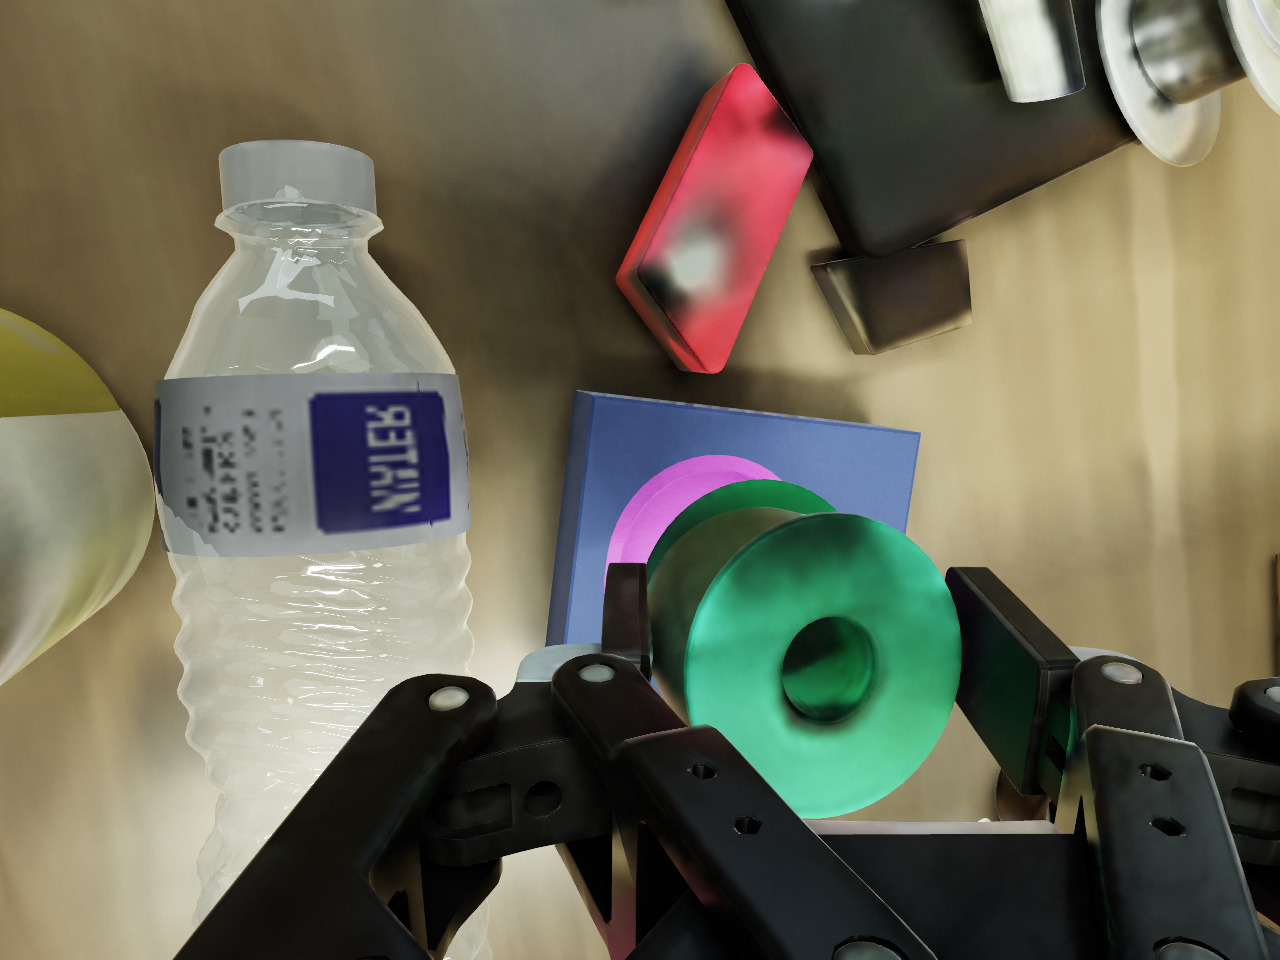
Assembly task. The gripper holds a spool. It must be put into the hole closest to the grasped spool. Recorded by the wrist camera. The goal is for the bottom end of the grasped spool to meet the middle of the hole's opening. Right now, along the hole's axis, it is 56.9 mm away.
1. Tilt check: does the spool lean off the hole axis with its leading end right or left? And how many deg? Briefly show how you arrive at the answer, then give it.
Leading end at (755, 604)
30 mm back along its center line: (816, 652)
If it were straight, that would be at (816, 652)
The difference has a component of 0.4 px right
At about 5.64 px/mm, that's 0.4 / 5.64 = 0.1 mm
Its back end leans asin(0.1 / 30) = 0° that way
=> 0°
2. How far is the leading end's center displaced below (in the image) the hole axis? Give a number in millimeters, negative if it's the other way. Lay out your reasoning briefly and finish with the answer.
Leading end at (755, 604), hole at (711, 568)
Gap along the axis ≈ 56.9 mm
Pushed straight in, it lands at (679, 545)
Its miss has a component of 24.4 px toward the top of the picture
Scale that way ≈ 3.81 px/mm
Offset = 24.4 / 3.81 = 6.4 mm
=> -6.4
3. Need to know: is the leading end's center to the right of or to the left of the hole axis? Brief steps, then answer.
Leading end at (755, 604), hole at (711, 568)
Gap along the axis ≈ 56.9 mm
Pushed straight in, it lands at (679, 545)
Its miss has a component of 33.2 px left
Scale that way ≈ 3.75 px/mm
Offset = 33.2 / 3.75 = 8.9 mm
=> left
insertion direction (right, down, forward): [-0.22, -0.14, 0.97]
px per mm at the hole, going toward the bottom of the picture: 3.8
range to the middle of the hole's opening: 24.5 cm
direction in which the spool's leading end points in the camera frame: [-0.23, -0.14, 0.96]
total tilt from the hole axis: 0°
